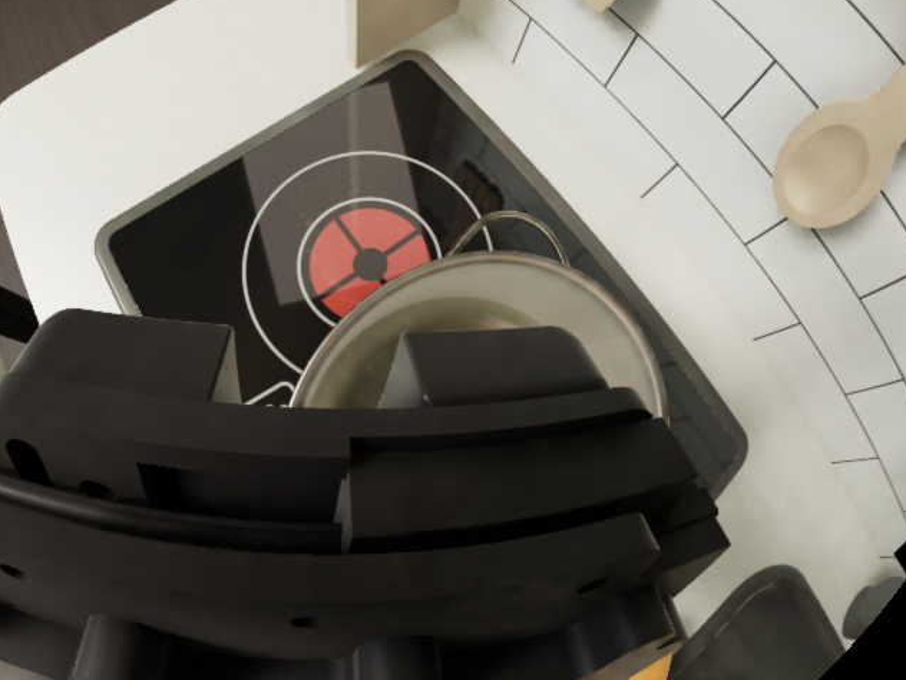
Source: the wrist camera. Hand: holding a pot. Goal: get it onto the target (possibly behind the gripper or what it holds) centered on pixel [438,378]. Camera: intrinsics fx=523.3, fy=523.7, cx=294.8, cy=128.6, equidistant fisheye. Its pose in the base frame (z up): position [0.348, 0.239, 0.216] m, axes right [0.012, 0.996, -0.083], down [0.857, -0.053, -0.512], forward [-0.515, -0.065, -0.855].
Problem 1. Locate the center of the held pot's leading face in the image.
(447, 440)
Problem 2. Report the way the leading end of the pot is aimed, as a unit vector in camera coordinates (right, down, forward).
[0.00, 0.47, 0.88]
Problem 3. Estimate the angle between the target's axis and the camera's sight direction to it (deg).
10.7
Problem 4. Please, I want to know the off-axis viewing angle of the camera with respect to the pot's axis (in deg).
17.3
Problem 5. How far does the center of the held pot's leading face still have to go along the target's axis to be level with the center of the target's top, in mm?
Can't tell exactly from nearly end-on: roughly 0 to 19 mm. A look from the side would settle it.
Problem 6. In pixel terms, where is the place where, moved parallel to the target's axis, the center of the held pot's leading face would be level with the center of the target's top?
(442, 439)
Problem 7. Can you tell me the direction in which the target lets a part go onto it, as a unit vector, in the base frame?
[0.00, 0.00, -1.00]
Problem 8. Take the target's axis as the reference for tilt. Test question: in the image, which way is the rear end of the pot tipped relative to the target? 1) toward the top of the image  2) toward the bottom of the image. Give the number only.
2
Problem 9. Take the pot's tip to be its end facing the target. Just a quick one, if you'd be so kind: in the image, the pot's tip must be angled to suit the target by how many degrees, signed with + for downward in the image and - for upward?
+3.0°
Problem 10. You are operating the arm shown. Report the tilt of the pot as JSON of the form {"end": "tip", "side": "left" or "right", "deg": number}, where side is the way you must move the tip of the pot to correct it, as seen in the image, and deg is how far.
{"end": "tip", "side": "right", "deg": 4.8}
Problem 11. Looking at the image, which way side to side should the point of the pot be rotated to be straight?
Right
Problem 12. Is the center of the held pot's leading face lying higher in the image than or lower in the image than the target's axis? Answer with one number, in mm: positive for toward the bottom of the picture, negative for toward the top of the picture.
25
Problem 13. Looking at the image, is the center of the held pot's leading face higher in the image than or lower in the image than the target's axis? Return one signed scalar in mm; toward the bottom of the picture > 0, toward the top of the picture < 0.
25
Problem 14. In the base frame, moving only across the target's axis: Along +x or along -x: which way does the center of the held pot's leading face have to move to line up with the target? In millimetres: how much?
25 mm -x
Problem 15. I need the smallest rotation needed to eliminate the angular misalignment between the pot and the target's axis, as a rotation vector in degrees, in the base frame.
[5, -3, 0]
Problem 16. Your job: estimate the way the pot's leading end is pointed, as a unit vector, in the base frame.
[-0.05, -0.08, -1.00]
